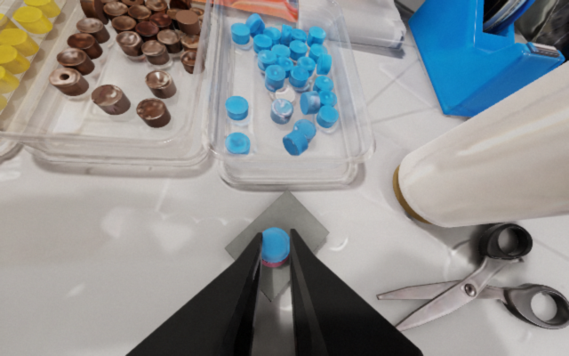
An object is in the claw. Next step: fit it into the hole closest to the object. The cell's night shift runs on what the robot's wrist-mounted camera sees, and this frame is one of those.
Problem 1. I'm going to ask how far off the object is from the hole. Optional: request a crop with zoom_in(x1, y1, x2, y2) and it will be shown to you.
zoom_in(230, 180, 330, 280)
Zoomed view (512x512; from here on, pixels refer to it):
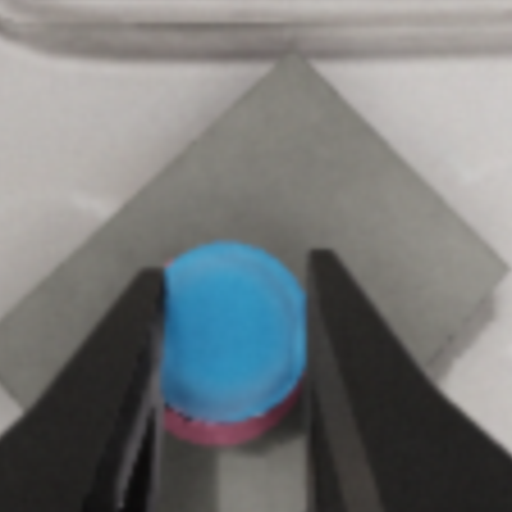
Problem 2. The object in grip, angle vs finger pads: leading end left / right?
Left
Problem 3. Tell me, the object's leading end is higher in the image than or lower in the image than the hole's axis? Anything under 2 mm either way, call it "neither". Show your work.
Leading end at (219, 340), hole at (220, 342)
Gap along the axis ≈ 2.8 mm
Pushed straight in, it lands at (216, 340)
Its miss has a component of 2.6 px up in the image
Scale that way ≈ 8.35 px/mm
Offset = 2.6 / 8.35 = 0.3 mm
So: neither
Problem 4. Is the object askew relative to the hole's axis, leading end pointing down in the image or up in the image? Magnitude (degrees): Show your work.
Leading end at (219, 340)
10 mm back along its center line: (226, 329)
If it were straight, that would be at (228, 340)
The difference has a component of 10.8 px up in the image
At about 9.22 px/mm, that's 10.8 / 9.22 = 1.2 mm
Its rear end leans asin(1.2 / 10) = 7° that way, so its leading end points down in the image
So: 7 deg down
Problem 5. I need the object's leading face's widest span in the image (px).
163
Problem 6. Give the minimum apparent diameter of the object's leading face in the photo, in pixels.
154
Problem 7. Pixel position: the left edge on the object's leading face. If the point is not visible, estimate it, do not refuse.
(140, 340)
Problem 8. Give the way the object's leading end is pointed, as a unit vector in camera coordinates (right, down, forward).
[-0.14, 0.45, 0.88]
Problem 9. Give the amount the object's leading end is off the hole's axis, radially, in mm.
0.6
